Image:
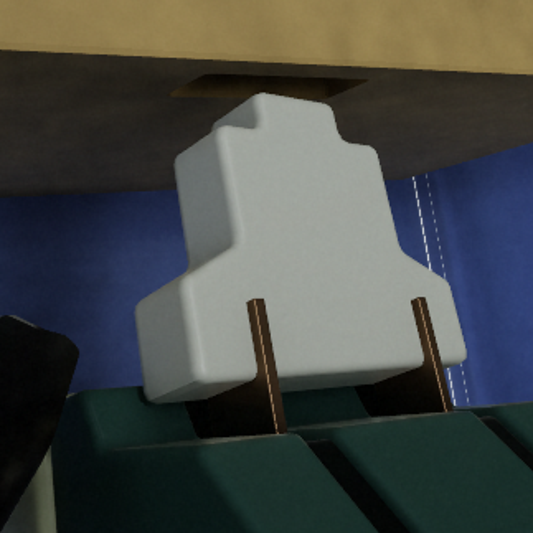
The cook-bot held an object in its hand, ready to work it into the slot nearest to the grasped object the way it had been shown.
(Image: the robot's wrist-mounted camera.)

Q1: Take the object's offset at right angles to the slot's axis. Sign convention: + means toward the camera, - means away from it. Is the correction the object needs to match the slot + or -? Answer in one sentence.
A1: The correction is -.
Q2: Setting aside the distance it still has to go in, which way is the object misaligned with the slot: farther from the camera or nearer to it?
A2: Nearer
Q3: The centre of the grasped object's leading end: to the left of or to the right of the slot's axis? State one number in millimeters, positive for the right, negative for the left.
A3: 0
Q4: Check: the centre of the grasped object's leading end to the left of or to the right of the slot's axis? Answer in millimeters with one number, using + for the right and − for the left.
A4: 0
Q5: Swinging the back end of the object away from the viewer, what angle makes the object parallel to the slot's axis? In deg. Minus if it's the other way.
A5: 12
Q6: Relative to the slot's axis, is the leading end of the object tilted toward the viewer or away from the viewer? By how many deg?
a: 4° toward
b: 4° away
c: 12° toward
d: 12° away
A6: d
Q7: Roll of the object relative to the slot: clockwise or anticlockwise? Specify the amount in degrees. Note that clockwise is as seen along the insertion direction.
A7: 8° clockwise
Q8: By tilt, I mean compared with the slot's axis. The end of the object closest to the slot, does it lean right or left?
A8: It leans left.
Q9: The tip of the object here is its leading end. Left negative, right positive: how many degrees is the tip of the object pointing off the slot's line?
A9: -4°
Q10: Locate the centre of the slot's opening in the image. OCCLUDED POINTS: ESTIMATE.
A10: [270, 87]
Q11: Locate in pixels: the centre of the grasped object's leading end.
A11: [271, 112]
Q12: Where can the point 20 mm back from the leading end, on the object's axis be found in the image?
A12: [310, 313]
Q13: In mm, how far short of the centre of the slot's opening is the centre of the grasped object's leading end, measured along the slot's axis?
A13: 5 mm
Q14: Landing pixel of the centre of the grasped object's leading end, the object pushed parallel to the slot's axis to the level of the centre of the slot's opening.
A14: [265, 68]
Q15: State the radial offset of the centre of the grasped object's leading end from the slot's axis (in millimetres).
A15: 9
